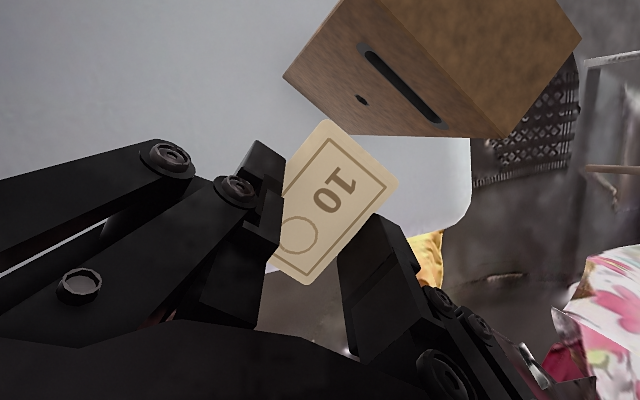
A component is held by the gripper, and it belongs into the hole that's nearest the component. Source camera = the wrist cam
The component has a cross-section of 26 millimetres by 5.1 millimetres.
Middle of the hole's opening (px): (404, 89)
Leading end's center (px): (365, 150)
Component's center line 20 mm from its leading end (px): (313, 211)
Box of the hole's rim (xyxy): [365, 51, 441, 123]
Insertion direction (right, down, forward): [0.60, -0.80, -0.02]
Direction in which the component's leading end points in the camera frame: [0.64, -0.75, -0.16]
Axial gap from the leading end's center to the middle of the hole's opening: 0.018 m
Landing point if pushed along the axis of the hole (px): (411, 89)
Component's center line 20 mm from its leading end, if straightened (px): (316, 215)

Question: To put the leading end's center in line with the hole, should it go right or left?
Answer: Left

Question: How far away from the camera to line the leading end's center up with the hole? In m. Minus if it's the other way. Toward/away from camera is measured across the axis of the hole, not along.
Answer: 0.002

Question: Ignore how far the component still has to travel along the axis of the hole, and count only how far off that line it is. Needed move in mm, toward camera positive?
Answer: -2 mm

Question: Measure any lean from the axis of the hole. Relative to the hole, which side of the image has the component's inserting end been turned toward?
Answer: Right

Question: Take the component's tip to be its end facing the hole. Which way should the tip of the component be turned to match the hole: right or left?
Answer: Left

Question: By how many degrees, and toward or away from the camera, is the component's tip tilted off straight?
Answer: 8 degrees, toward the camera.

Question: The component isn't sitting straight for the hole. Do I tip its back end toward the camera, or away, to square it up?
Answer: Toward
